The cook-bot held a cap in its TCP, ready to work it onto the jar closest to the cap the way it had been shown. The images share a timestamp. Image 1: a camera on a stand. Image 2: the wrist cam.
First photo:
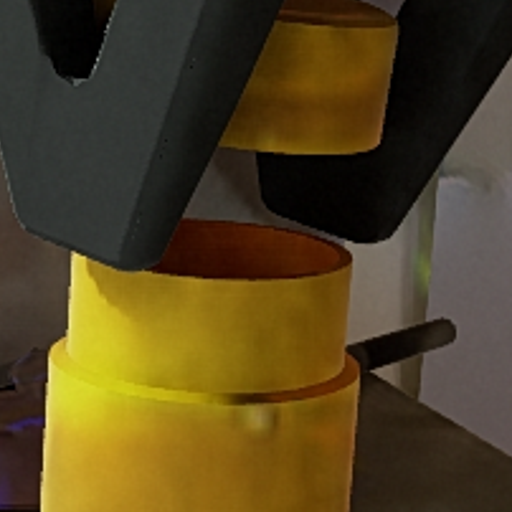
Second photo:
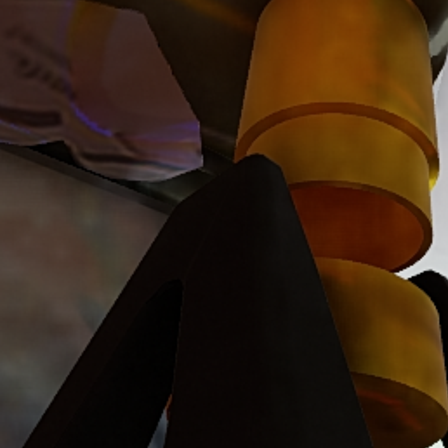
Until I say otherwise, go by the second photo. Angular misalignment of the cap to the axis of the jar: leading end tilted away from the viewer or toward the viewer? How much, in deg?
away, 4.8°
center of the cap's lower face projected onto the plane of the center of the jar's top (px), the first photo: [211, 242]
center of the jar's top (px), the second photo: [332, 237]

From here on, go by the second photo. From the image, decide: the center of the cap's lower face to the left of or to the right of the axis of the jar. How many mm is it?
left, 2 mm
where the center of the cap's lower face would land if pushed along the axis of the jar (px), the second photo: [316, 237]
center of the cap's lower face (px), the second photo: [310, 327]
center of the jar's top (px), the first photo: [214, 247]

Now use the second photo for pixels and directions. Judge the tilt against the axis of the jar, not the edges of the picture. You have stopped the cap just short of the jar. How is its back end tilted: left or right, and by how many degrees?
Right, 1.8°

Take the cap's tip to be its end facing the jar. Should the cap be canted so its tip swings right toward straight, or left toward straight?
Right
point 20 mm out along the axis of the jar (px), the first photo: [230, 22]
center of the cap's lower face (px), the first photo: [220, 114]

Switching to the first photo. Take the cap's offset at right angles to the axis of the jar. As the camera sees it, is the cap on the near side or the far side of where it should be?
the far side
